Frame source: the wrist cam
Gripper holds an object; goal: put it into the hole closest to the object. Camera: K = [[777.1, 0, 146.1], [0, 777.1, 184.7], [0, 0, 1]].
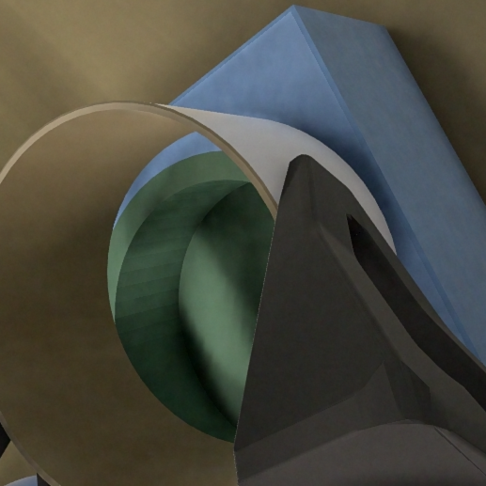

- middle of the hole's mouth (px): (230, 340)
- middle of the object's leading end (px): (234, 283)
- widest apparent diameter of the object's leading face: 339 px
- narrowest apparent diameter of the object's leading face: 293 px
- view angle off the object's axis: 29 deg
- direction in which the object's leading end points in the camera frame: [0.57, -0.01, 0.82]
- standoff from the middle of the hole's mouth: 5.9 mm
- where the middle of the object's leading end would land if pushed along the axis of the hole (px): (247, 280)
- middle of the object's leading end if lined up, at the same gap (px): (216, 344)
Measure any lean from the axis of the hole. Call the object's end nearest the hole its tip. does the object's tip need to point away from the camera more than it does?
no
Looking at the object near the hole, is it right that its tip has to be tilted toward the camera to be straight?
Yes
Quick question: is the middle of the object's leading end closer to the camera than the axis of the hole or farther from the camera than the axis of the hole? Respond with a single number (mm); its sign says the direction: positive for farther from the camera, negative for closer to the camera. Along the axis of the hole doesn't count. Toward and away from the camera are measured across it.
-10.6
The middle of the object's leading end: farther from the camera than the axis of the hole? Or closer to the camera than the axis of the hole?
closer
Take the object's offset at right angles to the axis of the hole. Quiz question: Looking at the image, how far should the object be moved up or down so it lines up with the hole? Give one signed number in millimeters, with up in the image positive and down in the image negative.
-12.8 mm
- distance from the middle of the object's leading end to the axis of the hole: 16.7 mm
